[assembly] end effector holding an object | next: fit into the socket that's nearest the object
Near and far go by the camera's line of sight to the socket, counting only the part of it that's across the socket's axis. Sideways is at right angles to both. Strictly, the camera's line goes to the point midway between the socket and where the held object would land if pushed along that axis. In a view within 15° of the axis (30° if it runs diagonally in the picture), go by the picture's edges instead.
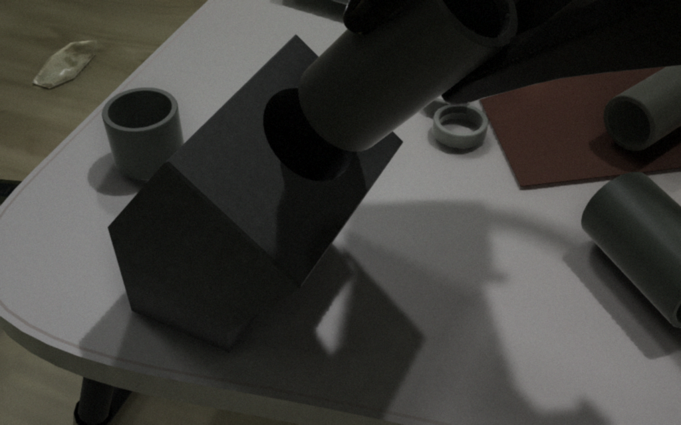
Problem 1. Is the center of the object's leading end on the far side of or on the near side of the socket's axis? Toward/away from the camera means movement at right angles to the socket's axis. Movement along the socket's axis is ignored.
far side
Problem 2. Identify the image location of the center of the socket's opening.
[309, 133]
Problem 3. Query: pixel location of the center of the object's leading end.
[341, 106]
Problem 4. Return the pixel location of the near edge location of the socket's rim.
[279, 160]
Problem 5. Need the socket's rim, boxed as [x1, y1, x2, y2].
[263, 88, 352, 181]
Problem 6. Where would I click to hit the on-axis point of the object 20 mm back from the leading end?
[387, 67]
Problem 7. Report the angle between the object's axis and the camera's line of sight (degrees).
46 degrees
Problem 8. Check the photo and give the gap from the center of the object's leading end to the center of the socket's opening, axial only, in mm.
13.0 mm
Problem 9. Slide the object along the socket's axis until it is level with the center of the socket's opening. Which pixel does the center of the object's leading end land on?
[314, 129]
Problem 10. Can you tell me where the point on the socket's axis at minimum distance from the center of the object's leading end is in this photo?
[335, 110]
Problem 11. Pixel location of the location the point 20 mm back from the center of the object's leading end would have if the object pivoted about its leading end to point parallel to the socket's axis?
[386, 66]
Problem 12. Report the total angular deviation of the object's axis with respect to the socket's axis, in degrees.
1 degree
